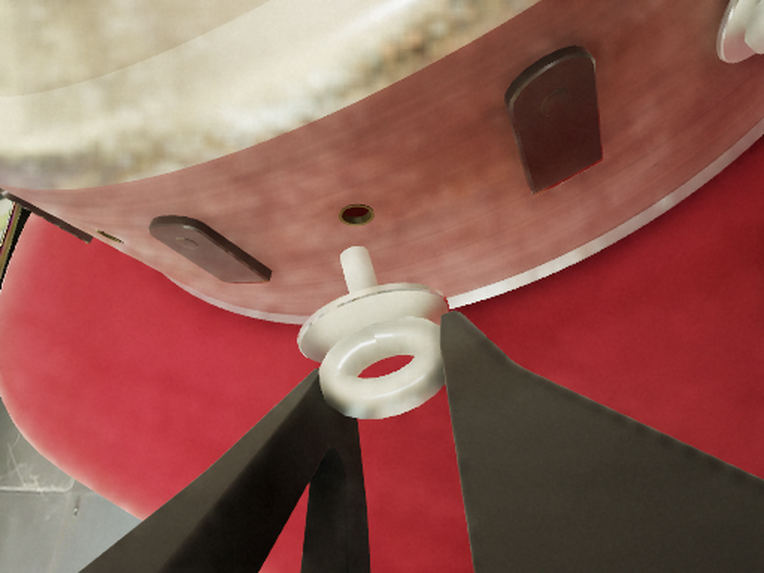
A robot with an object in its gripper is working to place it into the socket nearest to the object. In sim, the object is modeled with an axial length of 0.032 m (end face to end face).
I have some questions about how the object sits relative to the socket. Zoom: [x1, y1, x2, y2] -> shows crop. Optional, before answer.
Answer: [170, 50, 520, 400]
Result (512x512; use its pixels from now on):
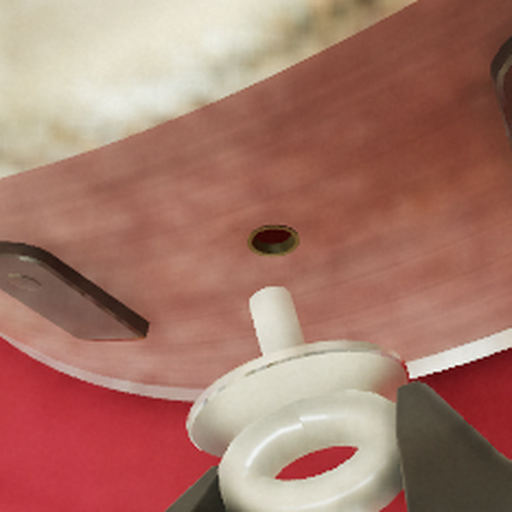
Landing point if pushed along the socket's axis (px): (265, 209)
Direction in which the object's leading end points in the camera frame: [-0.26, -0.84, 0.48]
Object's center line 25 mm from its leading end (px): (320, 475)
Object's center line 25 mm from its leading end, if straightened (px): (278, 486)
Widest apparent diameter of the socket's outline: 42 px
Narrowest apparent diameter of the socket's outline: 24 px
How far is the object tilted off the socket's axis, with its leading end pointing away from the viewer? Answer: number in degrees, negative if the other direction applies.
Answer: 4
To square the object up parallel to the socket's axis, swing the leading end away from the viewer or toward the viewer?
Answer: Toward
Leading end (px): (269, 299)
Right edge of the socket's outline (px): (294, 241)
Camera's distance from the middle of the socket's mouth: 10.9 cm
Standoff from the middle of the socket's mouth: 14.5 mm
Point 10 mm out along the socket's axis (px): (276, 300)
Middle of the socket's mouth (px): (273, 242)
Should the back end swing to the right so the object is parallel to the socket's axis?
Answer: No
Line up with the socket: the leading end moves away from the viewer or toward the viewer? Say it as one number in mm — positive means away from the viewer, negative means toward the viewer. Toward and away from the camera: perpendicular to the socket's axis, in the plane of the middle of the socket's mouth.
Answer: 8.0
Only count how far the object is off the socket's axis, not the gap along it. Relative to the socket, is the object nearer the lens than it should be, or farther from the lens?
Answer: Nearer
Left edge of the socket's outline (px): (252, 243)
